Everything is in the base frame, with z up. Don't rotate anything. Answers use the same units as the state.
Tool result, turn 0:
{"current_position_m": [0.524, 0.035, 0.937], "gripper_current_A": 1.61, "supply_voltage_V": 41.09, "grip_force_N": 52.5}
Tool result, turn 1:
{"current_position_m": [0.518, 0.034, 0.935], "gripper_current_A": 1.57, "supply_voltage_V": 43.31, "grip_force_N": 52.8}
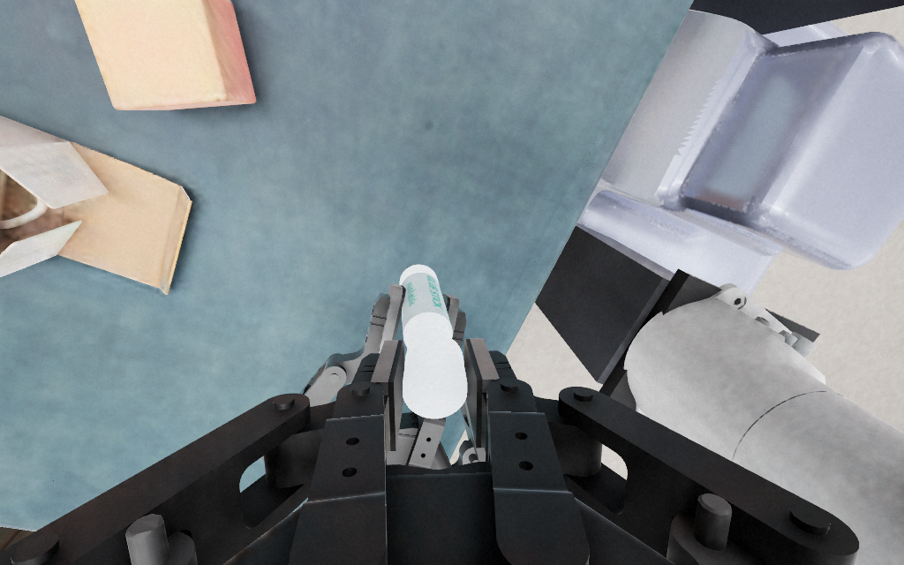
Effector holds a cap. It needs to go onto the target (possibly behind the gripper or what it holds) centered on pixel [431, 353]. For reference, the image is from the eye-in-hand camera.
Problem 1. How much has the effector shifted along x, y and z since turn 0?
[-0.006, -0.001, -0.002]
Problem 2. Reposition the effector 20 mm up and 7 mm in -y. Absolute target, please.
[0.518, 0.027, 0.955]
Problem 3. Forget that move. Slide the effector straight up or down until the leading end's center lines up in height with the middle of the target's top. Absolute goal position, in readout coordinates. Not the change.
[0.518, 0.034, 0.927]
